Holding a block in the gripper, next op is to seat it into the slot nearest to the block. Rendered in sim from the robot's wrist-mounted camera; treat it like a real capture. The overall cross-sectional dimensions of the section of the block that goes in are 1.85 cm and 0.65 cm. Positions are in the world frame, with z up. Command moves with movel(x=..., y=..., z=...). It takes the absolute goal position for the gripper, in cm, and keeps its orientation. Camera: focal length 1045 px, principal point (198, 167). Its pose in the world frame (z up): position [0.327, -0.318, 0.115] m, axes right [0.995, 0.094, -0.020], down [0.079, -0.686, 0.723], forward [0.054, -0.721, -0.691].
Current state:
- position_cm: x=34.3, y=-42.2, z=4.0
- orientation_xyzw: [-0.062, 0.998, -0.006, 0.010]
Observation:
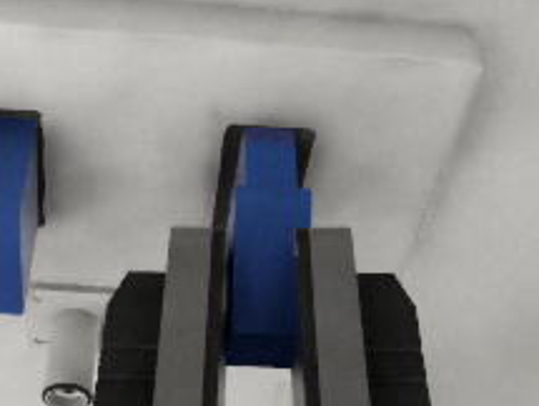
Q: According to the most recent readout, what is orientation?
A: [-0.062, 0.998, -0.006, 0.010]
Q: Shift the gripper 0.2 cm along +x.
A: movel(x=34.5, y=-42.2, z=4.0)
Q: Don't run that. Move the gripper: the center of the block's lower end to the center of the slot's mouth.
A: movel(x=34.4, y=-42.8, z=3.8)
